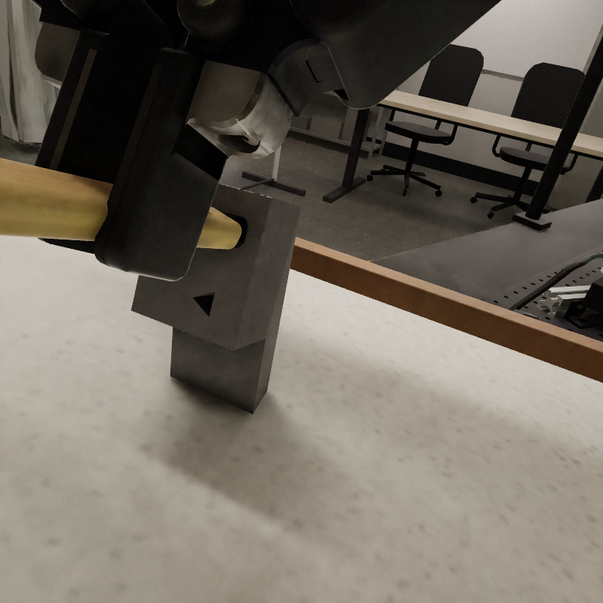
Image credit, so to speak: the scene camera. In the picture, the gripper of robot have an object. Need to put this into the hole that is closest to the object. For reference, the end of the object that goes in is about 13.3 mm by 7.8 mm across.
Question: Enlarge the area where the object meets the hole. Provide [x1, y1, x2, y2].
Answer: [180, 140, 300, 260]
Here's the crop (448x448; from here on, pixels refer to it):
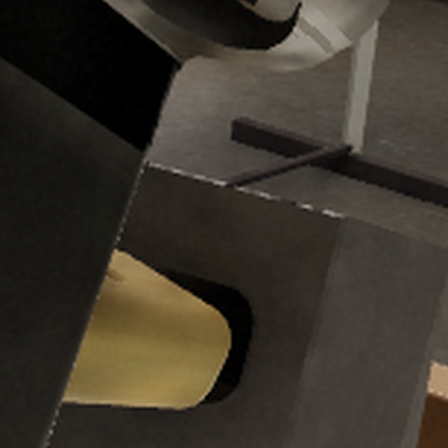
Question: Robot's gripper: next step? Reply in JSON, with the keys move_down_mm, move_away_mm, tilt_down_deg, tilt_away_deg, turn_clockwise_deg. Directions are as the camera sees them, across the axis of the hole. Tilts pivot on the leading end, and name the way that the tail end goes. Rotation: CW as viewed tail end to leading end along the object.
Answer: {"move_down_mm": -0.2, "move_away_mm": 2.5, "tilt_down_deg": 0, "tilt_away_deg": 0, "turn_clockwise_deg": -14}
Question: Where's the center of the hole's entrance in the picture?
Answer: (163, 329)
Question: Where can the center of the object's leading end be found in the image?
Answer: (162, 331)
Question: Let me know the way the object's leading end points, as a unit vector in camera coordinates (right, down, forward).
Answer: [0.32, -0.07, 0.94]
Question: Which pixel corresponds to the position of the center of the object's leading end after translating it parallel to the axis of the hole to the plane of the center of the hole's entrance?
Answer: (191, 335)
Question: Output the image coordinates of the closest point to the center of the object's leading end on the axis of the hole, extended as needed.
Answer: (132, 324)
